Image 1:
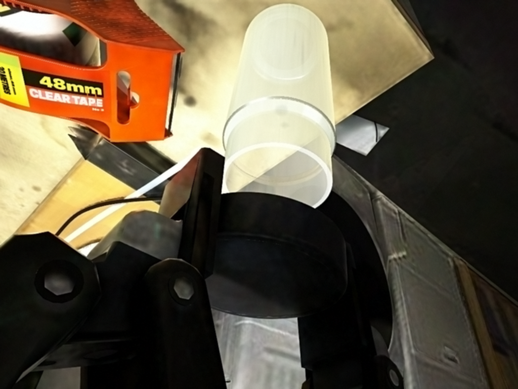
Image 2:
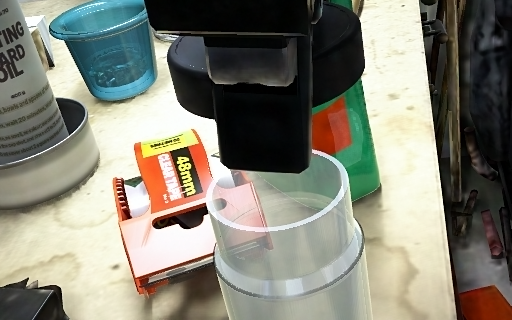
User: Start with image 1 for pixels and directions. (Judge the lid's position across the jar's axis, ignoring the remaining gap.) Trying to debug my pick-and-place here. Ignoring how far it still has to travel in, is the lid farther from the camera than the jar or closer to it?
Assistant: Closer
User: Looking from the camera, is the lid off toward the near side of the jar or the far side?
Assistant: Near side
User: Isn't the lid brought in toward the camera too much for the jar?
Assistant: Yes
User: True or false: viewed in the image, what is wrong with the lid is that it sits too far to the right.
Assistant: False
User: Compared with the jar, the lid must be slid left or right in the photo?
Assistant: Right
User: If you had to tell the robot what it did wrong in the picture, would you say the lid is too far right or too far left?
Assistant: I'd say it's too far left.
